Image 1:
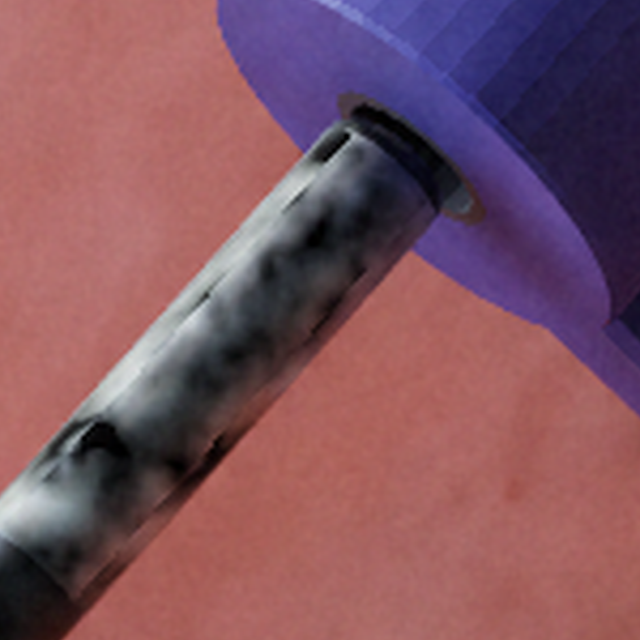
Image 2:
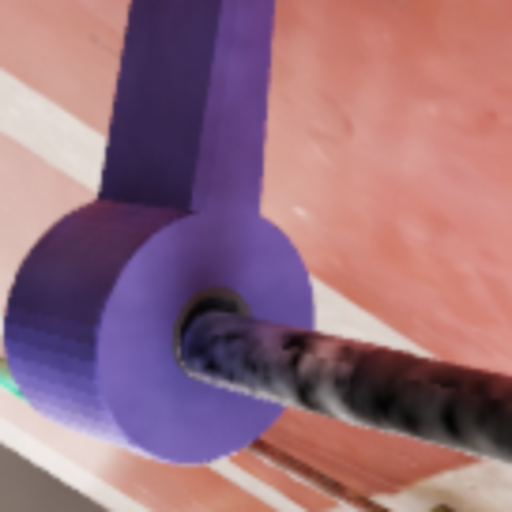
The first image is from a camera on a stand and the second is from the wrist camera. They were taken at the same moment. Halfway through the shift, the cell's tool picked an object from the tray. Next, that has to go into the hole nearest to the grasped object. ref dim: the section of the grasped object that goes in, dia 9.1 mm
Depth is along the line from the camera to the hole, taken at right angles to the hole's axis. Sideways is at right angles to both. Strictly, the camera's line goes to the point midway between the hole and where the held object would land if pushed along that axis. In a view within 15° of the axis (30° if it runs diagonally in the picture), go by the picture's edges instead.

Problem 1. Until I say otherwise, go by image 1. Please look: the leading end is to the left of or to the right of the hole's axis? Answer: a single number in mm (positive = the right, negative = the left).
-0.7
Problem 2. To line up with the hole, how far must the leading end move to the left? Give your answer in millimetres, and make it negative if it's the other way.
-0.7
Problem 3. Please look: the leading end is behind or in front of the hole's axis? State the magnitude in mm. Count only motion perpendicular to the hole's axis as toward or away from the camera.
In front, 2.1 mm
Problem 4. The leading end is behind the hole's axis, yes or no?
No
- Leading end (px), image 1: [397, 157]
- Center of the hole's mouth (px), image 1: [411, 158]
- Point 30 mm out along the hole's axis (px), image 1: [118, 490]
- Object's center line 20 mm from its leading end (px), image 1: [202, 377]
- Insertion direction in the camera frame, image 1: [0.64, -0.72, 0.28]
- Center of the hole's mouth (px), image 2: [213, 334]
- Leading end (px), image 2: [205, 344]
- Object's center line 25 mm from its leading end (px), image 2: [315, 371]
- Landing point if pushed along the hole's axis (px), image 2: [200, 343]
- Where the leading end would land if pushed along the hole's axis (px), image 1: [408, 144]
